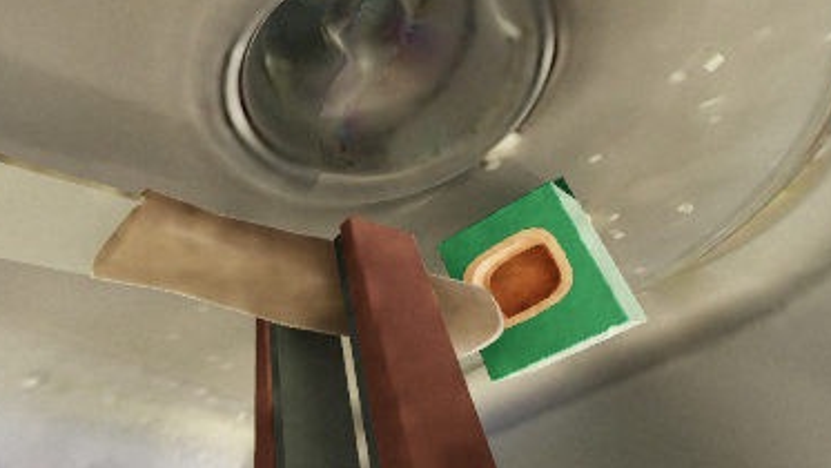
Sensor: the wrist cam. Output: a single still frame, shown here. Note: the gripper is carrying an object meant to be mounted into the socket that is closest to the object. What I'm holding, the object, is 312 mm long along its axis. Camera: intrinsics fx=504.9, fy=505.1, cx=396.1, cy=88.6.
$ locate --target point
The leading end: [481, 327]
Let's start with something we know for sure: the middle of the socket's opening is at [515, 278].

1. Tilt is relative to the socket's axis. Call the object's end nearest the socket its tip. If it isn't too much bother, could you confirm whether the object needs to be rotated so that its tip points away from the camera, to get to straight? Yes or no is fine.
Yes
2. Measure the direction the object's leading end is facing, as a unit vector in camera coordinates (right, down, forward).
[0.72, 0.42, 0.55]
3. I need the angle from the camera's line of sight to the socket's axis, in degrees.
19.3
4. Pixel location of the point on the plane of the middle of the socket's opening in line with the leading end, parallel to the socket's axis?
[490, 327]
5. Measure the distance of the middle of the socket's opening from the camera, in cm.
17.5 cm
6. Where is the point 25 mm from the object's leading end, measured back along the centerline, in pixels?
[423, 313]
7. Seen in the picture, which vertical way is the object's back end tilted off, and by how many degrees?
Up, 8.3°
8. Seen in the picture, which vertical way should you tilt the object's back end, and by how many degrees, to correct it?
Down, 8.3°
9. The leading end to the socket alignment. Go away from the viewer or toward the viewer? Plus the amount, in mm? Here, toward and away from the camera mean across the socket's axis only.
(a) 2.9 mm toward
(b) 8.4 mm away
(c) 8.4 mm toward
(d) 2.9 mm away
c
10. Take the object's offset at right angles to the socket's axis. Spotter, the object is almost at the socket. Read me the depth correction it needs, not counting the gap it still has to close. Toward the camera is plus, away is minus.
+8.4 mm
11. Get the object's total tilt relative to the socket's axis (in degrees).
18.0
